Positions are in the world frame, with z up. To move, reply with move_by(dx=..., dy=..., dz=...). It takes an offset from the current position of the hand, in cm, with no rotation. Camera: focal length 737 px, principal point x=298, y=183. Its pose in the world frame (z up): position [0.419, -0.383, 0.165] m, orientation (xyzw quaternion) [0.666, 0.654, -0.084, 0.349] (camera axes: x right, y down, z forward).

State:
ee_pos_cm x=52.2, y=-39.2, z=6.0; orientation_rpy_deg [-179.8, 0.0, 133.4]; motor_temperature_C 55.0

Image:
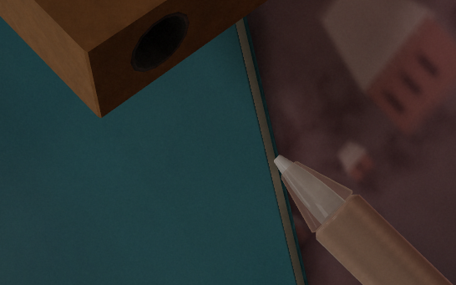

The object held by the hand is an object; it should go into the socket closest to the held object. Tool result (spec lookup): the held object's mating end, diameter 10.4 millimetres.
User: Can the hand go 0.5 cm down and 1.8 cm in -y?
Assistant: move_by(dx=0.0, dy=-1.8, dz=-0.5)

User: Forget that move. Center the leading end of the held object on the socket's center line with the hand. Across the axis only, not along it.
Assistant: move_by(dx=-0.2, dy=0.1, dz=0.2)
